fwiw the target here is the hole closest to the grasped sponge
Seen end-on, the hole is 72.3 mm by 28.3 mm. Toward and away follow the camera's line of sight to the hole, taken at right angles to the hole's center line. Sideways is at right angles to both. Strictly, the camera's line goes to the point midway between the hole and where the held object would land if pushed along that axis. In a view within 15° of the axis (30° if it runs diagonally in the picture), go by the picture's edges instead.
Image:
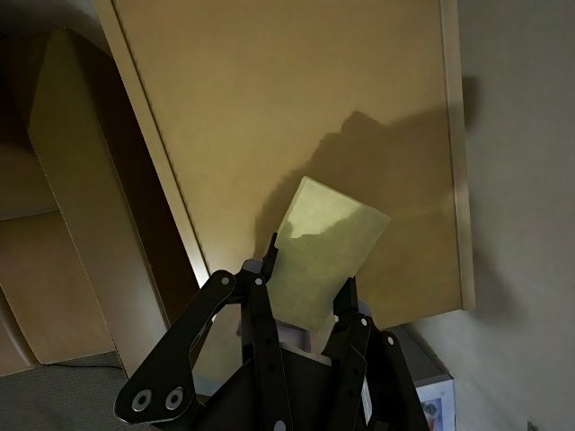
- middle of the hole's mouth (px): x=275, y=328
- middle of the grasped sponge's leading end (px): x=281, y=311
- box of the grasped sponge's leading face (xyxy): [243, 289, 317, 334]
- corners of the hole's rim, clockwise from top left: x=243, y=306, x=309, y=323, x=311, y=353, x=235, y=335
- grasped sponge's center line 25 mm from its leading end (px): x=293, y=289
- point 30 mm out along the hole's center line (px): x=285, y=310
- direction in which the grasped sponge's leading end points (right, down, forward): [-0.42, 0.88, 0.24]
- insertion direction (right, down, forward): [-0.32, 0.84, 0.43]
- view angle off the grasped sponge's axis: 50 degrees
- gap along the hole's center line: 31 mm
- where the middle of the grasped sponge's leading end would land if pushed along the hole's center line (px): x=272, y=330
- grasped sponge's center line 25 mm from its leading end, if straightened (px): x=291, y=292

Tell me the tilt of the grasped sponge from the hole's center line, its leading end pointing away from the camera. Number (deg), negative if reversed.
-13

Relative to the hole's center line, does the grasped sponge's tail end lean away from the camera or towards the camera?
away

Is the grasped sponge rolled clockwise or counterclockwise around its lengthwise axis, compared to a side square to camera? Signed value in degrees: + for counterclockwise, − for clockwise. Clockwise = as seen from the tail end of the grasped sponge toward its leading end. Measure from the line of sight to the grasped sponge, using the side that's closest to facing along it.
22

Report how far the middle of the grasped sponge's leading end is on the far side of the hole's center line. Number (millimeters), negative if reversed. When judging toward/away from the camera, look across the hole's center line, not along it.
-3

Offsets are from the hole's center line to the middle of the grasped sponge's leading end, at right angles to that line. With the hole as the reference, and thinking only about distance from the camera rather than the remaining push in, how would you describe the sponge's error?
Closer to the camera than the target

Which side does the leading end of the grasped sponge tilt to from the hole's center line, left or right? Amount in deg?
2 degrees left

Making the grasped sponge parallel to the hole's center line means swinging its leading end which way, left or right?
right
